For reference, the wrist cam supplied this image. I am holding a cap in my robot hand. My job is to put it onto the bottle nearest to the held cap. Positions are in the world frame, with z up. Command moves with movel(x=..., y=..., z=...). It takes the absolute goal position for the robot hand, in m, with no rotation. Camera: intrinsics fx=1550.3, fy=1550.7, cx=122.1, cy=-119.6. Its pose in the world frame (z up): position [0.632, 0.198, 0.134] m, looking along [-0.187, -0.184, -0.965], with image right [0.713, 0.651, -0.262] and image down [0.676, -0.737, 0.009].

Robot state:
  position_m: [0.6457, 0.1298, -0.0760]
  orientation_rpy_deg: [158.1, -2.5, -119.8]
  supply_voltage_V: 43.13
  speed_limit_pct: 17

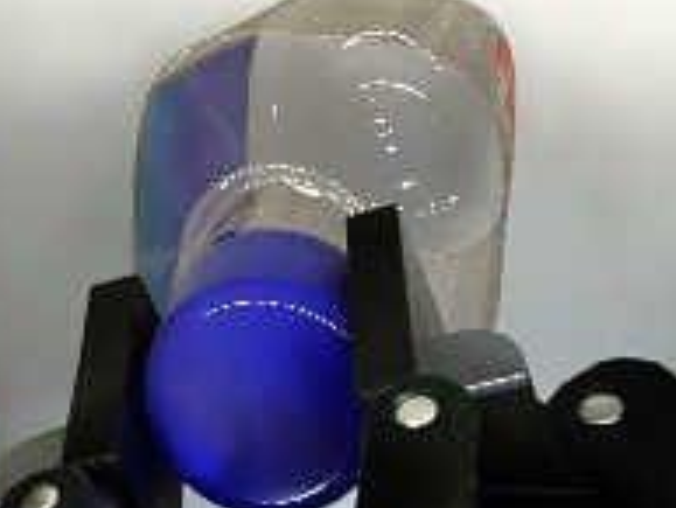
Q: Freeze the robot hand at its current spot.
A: movel(x=0.6457, y=0.1298, z=-0.0760)
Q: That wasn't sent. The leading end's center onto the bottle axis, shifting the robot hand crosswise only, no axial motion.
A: movel(x=0.6408, y=0.1292, z=-0.0760)
